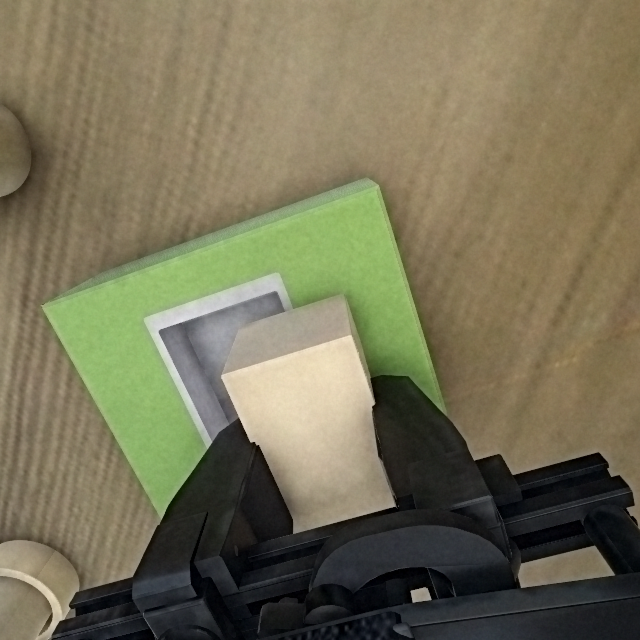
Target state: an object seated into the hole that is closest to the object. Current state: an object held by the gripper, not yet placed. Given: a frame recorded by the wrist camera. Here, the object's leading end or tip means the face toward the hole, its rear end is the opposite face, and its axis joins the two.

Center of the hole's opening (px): [262, 416]
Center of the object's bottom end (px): [328, 408]
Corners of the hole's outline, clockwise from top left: [157, 330], [276, 290], [356, 492], [251, 521]
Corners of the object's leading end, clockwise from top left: [239, 325], [344, 292], [406, 481], [314, 506]
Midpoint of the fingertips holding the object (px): [327, 430]
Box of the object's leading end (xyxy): [239, 292, 406, 506]
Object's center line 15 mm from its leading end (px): [329, 438]
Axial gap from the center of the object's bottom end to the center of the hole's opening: 1.3 mm
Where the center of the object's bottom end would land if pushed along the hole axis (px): [328, 406]
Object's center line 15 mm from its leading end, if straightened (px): [328, 437]
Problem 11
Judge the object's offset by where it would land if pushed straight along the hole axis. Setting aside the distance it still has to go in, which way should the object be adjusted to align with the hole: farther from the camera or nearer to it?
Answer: Farther
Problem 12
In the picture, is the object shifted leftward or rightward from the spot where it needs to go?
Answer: It's shifted rightward.
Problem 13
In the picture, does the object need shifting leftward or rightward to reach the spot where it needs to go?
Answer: It needs shifting leftward.
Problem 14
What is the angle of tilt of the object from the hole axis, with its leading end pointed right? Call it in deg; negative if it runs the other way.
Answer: -1
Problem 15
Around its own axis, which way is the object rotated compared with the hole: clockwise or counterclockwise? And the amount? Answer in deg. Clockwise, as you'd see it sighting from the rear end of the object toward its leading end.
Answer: Clockwise, 1°
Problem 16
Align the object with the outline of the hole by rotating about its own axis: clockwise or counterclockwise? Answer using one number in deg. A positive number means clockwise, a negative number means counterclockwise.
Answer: -1
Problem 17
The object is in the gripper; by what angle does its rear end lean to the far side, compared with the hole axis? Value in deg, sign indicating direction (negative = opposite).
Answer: 0
